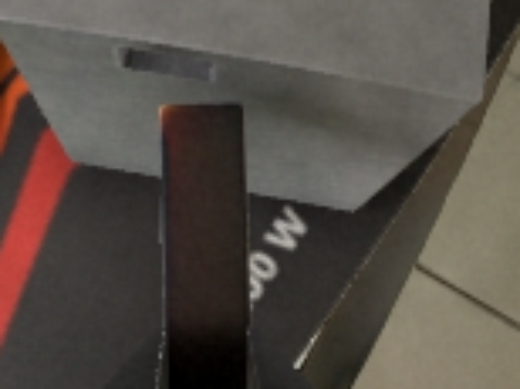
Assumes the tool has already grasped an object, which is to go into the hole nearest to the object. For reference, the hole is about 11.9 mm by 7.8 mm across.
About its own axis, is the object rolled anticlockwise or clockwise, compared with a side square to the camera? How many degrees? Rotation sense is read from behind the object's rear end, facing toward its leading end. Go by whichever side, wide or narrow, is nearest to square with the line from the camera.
Clockwise, 1°
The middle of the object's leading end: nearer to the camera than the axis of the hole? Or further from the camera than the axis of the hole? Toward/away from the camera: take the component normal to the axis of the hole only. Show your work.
Leading end at [201, 108], hole at [168, 65]
Gap along the axis ≈ 3.8 mm
Pushed straight in, it lands at [206, 79]
Its miss has a component of 6.9 px further from the camera
Scale that way ≈ 2.55 px/mm
Offset = 6.9 / 2.55 = 2.7 mm
Answer: Further
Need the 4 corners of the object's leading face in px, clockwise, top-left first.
[159, 102], [244, 100], [241, 114], [161, 115]
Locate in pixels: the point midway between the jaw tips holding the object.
[206, 338]
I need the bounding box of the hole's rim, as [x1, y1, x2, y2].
[117, 46, 218, 83]
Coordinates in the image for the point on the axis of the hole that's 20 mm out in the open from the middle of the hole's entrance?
[137, 226]
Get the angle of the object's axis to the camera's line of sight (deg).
74°
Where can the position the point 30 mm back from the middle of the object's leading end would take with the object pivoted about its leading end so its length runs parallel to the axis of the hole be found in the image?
[157, 351]
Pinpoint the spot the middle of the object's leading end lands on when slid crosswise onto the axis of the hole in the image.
[162, 94]
